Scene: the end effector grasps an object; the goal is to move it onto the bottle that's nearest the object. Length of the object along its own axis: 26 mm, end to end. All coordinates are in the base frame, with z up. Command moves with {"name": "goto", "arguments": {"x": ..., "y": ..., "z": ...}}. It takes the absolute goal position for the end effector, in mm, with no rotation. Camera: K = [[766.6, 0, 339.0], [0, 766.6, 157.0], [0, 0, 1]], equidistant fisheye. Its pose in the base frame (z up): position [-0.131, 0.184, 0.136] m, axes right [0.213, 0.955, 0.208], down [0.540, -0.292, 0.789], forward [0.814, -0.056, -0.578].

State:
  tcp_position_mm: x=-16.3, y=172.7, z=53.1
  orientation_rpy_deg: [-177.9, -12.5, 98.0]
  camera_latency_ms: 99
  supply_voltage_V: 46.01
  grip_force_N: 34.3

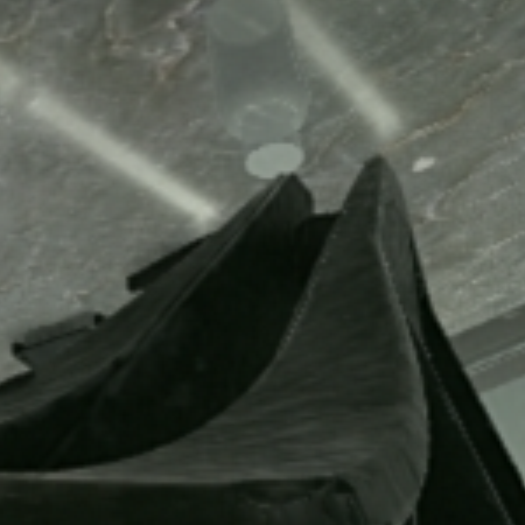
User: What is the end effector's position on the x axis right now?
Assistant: -16.3

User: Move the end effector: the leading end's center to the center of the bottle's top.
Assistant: {"name": "goto", "arguments": {"x": -16.3, "y": 163.8, "z": 34.2}}

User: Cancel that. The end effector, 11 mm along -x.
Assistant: {"name": "goto", "arguments": {"x": -27.3, "y": 172.7, "z": 53.1}}
